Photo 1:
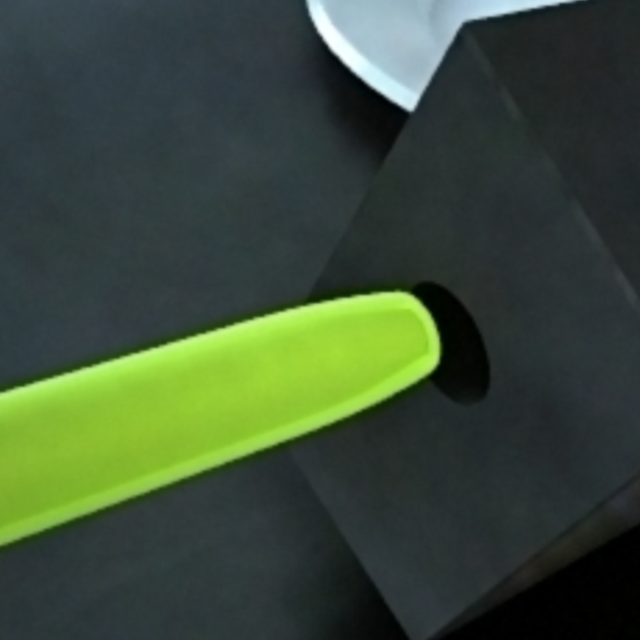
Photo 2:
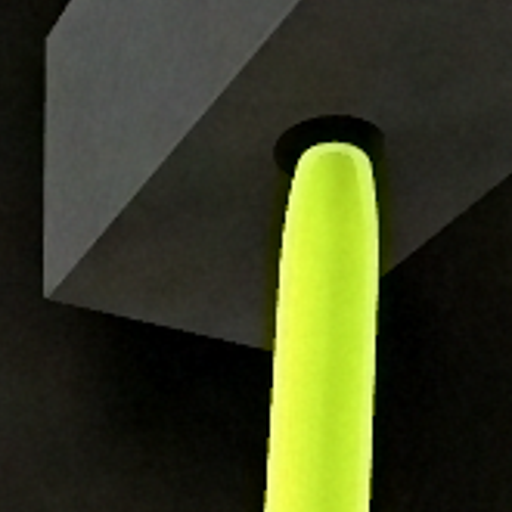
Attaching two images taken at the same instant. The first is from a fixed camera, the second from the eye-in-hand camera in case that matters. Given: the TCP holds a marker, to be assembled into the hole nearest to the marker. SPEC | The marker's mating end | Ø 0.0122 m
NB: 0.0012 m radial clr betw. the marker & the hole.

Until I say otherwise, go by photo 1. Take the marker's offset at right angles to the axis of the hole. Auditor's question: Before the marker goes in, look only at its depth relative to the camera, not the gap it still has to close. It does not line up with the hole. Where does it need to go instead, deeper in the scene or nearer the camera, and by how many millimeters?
Deeper in the scene, 2.7 mm
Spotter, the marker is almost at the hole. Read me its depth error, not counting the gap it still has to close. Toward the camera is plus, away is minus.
+2.7 mm
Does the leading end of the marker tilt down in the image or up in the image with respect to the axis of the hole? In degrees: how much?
down, 2°
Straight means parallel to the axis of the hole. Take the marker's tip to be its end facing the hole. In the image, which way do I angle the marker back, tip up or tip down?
Tip up
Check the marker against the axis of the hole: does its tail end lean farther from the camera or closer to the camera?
farther
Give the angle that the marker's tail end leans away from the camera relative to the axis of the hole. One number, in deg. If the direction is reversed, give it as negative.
4
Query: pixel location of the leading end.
(421, 330)
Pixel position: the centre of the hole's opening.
(447, 345)
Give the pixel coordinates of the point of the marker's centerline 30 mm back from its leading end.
(133, 425)
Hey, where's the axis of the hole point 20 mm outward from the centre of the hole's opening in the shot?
(282, 409)
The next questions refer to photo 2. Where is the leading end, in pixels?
(334, 158)
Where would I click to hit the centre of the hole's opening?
(329, 150)
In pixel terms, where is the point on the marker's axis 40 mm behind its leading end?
(319, 458)
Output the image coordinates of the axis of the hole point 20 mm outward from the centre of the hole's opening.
(335, 291)
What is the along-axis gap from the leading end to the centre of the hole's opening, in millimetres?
3.7 mm
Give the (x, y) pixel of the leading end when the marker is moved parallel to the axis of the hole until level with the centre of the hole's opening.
(333, 132)
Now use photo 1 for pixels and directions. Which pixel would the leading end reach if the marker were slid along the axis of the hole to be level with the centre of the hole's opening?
(449, 319)
